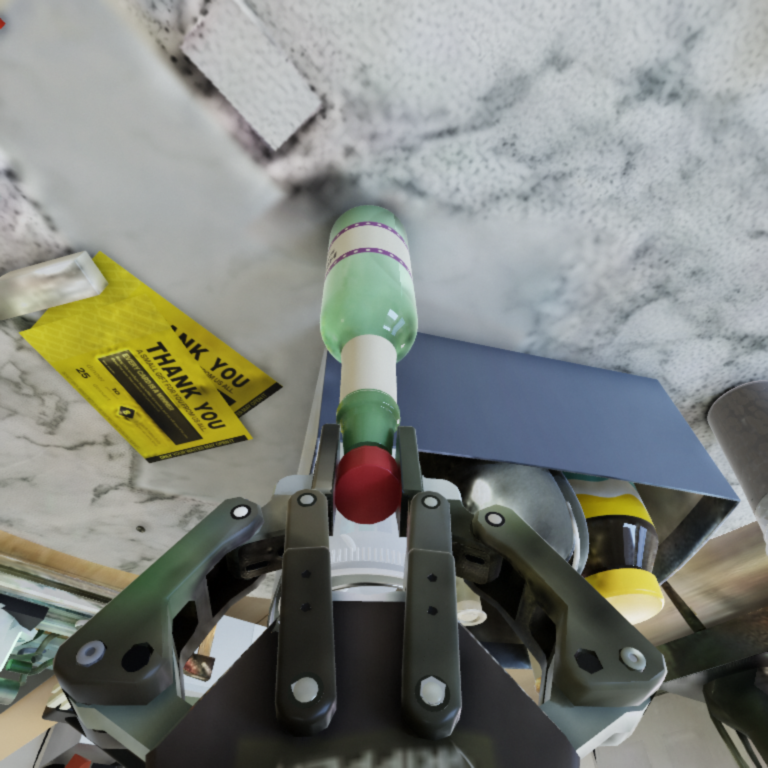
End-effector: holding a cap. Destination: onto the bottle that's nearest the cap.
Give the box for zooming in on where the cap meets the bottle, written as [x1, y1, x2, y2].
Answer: [310, 400, 430, 520]
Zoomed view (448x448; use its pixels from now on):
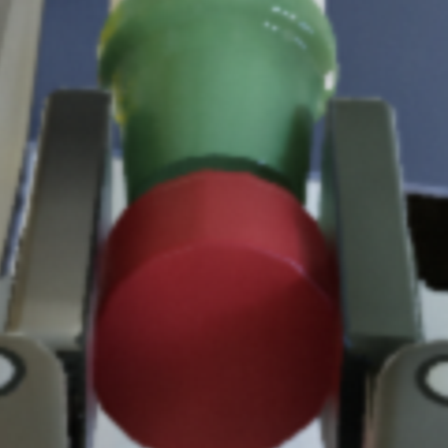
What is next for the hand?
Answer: Swing the cap's back end 23° away from the viewer, pivoting on its leading end. Move the cap 2.0 mm toward the viewer. Then push it straight on.
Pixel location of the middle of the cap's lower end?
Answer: (214, 276)
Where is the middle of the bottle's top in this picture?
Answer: (216, 213)
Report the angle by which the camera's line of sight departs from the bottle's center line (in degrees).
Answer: 51
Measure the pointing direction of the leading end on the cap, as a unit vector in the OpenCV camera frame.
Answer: [-0.04, -0.33, 0.94]
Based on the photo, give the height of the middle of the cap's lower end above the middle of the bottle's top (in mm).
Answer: 6.2
